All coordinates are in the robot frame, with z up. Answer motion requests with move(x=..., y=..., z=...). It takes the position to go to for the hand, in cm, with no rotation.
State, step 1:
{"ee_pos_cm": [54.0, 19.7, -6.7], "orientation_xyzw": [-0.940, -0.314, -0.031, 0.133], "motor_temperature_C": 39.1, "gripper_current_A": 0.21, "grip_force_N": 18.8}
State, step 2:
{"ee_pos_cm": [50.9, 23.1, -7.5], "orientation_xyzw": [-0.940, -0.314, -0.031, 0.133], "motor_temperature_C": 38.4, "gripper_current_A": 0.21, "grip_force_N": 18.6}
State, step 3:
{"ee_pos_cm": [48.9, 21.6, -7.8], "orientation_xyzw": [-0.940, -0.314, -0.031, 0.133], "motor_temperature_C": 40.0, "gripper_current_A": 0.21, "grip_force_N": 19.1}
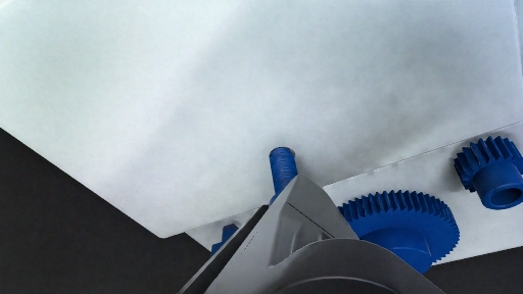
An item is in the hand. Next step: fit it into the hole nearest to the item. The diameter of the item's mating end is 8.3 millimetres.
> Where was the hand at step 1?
[54.0, 19.7, -6.7]
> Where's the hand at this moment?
[48.9, 21.6, -7.8]
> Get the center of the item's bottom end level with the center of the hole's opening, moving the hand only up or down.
move(x=48.9, y=21.6, z=-8.1)
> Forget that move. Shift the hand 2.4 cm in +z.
move(x=48.9, y=21.6, z=-5.4)
